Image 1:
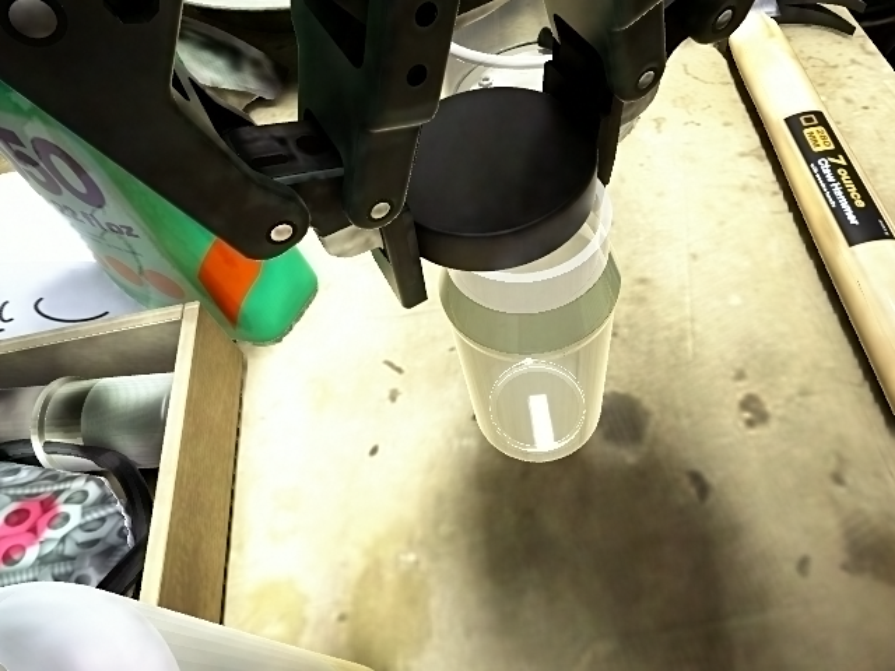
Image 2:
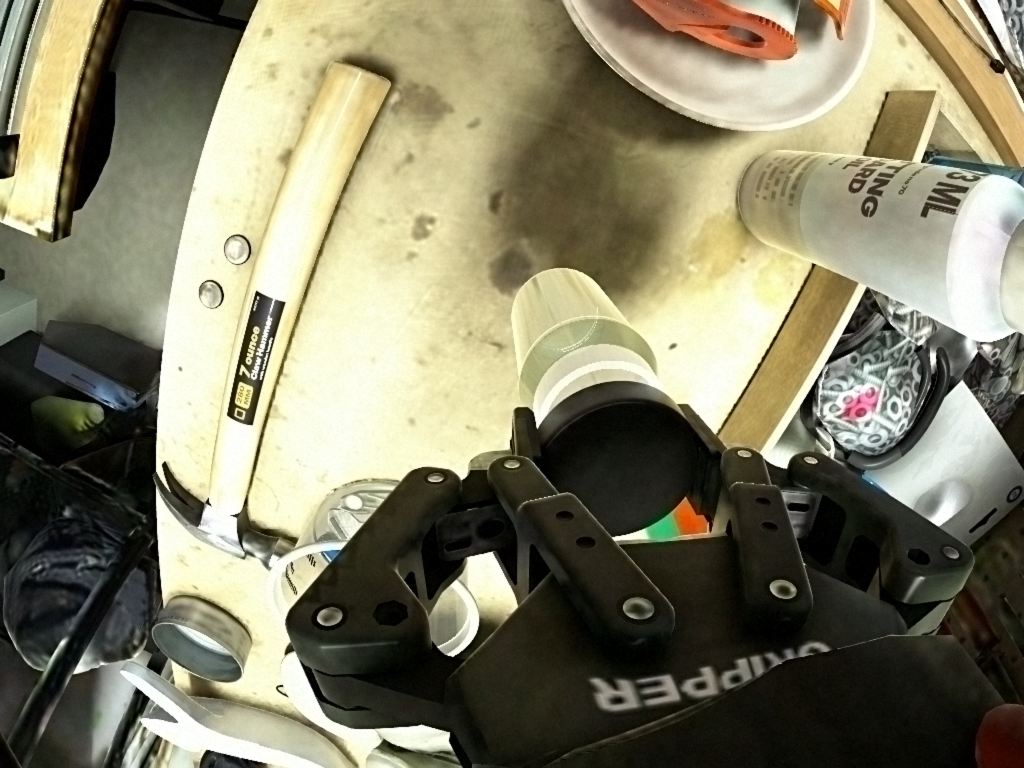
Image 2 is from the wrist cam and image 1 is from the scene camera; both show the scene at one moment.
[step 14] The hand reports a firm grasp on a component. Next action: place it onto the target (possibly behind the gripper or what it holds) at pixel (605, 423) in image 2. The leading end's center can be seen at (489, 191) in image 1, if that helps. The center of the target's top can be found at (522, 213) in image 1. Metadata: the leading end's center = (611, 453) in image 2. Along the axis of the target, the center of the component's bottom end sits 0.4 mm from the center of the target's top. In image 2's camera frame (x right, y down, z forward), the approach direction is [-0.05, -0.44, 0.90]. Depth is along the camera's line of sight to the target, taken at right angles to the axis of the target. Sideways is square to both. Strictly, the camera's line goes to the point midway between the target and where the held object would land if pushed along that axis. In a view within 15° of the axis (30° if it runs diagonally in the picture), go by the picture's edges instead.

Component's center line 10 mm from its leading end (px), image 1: (485, 158)
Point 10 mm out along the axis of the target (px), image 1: (520, 181)
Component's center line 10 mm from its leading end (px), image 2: (618, 473)
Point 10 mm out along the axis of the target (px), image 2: (613, 442)
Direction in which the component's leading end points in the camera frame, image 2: [-0.05, -0.45, 0.89]
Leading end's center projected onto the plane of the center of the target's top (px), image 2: (610, 453)
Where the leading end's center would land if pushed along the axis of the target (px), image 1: (490, 192)
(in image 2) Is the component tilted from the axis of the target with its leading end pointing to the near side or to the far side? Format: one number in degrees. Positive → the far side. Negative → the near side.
-1
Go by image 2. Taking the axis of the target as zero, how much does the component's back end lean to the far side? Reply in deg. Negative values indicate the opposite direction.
1
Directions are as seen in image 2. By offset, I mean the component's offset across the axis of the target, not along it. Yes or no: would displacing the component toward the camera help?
Yes
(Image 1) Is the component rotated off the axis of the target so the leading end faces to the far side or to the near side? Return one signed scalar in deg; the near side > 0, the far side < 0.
0
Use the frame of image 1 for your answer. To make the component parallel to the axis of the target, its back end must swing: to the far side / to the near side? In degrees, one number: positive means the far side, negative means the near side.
0
